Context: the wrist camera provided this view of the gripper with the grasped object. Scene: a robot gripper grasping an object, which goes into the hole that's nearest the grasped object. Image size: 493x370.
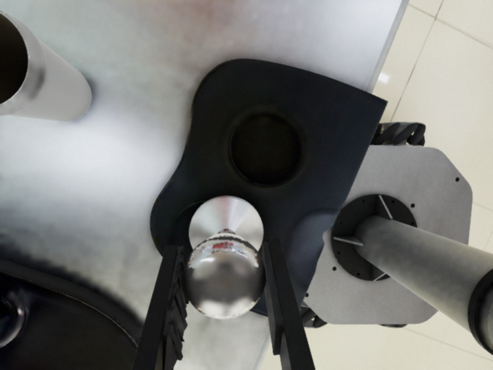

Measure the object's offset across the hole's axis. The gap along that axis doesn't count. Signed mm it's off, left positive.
-13 mm
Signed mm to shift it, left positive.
13 mm
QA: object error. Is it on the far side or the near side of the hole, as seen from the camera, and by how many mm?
Near side, 13 mm
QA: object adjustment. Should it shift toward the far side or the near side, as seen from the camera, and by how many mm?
Far side, 13 mm
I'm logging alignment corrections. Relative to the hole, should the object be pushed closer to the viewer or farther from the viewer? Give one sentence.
It should be pushed farther from the viewer.
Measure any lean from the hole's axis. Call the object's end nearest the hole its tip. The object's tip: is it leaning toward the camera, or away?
toward
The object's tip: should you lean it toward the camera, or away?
away
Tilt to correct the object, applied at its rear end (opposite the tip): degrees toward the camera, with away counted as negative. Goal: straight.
4°
